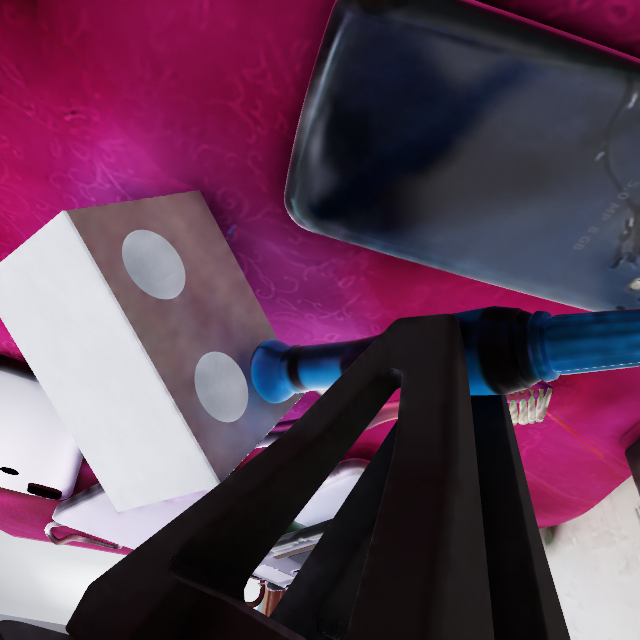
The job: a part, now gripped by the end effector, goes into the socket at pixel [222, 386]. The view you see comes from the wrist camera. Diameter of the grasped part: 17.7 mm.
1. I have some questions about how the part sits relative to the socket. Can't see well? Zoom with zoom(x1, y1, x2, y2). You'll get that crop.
zoom(110, 250, 380, 520)
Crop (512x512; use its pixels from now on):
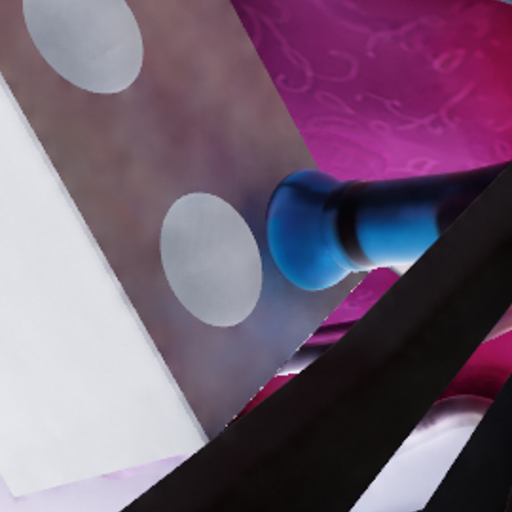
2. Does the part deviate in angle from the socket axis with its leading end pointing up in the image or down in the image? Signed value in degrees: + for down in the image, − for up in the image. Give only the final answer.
-11
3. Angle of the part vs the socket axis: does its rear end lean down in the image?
Yes
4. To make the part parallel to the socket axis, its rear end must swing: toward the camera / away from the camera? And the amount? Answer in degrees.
11° away
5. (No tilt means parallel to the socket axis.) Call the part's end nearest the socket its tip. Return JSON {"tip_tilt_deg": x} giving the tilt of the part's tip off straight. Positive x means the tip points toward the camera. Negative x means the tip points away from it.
{"tip_tilt_deg": -11}
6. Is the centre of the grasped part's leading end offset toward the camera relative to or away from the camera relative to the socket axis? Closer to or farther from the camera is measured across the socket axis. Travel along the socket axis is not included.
Away
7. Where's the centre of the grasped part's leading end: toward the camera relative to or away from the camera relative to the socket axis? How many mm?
15.9 mm away
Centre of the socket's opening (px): [213, 258]
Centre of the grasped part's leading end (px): [308, 229]
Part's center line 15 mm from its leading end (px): [384, 222]
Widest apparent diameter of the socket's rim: 138 px
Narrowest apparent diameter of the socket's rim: 95 px
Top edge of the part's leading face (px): [294, 170]
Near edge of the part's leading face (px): [263, 244]
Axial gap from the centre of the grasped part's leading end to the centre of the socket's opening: 4.4 mm
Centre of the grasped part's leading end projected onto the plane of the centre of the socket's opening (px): [286, 238]
